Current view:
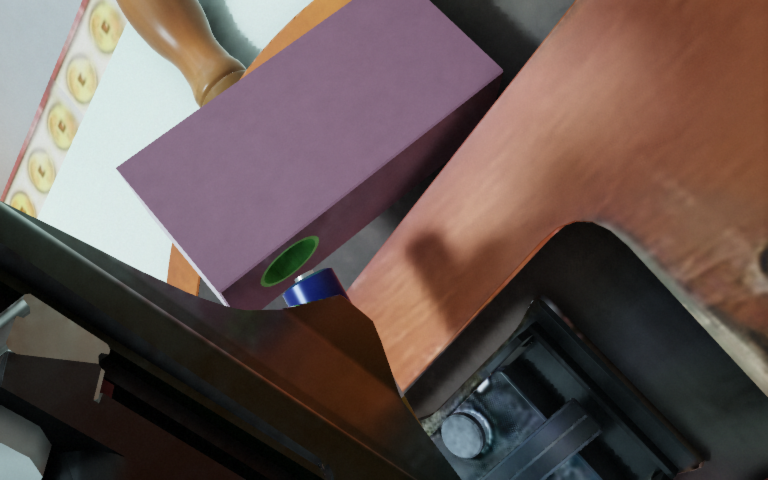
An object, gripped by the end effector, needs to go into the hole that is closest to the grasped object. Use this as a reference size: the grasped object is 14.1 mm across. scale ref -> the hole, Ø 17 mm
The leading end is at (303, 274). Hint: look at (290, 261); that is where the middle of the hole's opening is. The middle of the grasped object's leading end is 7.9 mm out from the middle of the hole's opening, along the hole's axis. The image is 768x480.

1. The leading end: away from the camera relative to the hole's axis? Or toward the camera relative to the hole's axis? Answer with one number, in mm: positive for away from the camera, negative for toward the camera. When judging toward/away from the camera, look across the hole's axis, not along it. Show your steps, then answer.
Leading end at (303, 274), hole at (290, 261)
Gap along the axis ≈ 7.9 mm
Pushed straight in, it lands at (283, 252)
Its miss has a component of 10.9 px toward the camera
Scale that way ≈ 1.25 px/mm
Offset = 10.9 / 1.25 = 8.7 mm
So: -8.7
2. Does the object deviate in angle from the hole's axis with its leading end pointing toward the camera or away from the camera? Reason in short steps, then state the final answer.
If it were straight, the object would be seen about 73° from end-on
It's seen about 84° from end-on
Its back end leans 84 - 73 = 11° away from the camera, so its leading end points toward the camera
So: Toward
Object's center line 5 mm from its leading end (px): (313, 292)
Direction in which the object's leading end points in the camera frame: [-0.50, -0.86, 0.09]
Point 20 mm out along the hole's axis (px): (338, 317)
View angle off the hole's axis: 72°
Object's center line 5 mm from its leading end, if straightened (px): (316, 289)
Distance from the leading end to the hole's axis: 8.8 mm
